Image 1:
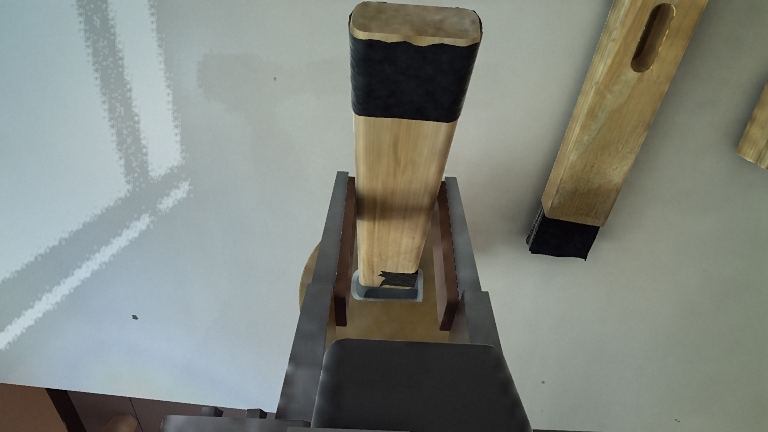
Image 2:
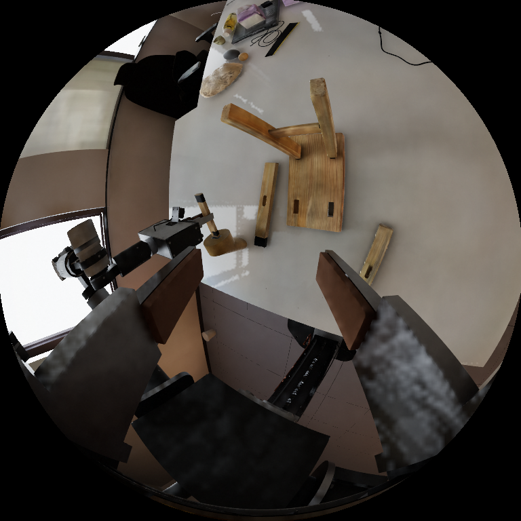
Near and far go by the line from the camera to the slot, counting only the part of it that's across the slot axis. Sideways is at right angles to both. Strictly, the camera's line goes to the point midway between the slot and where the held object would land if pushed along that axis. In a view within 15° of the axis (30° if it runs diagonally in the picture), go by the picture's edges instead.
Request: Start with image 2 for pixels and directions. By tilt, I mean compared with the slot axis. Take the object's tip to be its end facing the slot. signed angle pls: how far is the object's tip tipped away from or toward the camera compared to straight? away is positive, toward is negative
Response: +8°

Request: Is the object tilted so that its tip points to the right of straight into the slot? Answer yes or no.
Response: no

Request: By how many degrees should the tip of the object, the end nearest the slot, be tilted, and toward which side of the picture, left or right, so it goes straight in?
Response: 3° to the right

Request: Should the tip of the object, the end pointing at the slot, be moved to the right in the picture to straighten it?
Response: Yes

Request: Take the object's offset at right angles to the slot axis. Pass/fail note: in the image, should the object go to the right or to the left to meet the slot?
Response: To the left

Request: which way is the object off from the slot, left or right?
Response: right

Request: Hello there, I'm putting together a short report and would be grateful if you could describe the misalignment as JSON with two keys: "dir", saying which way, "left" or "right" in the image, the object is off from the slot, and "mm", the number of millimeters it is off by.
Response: {"dir": "right", "mm": 1}

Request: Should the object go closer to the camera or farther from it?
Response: Closer

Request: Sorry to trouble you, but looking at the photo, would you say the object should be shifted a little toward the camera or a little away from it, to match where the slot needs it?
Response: toward
